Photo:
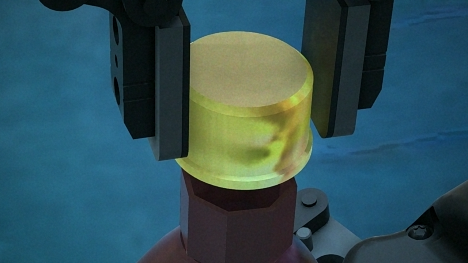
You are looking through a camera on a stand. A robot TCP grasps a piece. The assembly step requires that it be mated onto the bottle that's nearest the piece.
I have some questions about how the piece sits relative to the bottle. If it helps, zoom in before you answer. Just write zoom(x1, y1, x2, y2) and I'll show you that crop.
zoom(150, 50, 360, 260)
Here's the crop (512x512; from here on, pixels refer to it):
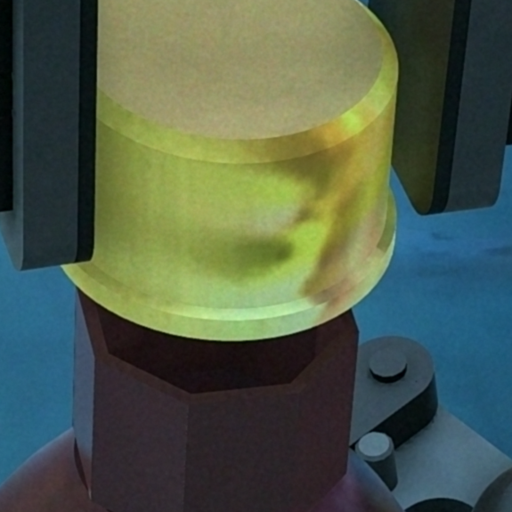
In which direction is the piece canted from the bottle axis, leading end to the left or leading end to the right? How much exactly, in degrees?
0.9° left
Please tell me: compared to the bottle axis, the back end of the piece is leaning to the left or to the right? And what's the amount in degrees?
0.9° right
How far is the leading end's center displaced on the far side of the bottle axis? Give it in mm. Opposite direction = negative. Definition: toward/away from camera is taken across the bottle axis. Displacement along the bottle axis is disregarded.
1.7
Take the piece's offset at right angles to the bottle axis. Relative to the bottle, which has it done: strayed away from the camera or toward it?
away
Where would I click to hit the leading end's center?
(221, 230)
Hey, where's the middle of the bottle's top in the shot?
(217, 308)
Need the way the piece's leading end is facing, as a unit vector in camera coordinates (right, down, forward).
[-0.05, 0.76, 0.64]
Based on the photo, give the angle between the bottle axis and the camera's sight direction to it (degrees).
48.5
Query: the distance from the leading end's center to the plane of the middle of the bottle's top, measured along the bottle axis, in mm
8.5
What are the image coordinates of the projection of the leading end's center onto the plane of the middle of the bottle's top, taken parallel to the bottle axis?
(217, 296)
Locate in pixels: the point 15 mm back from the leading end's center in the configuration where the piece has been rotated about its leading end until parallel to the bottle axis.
(227, 107)
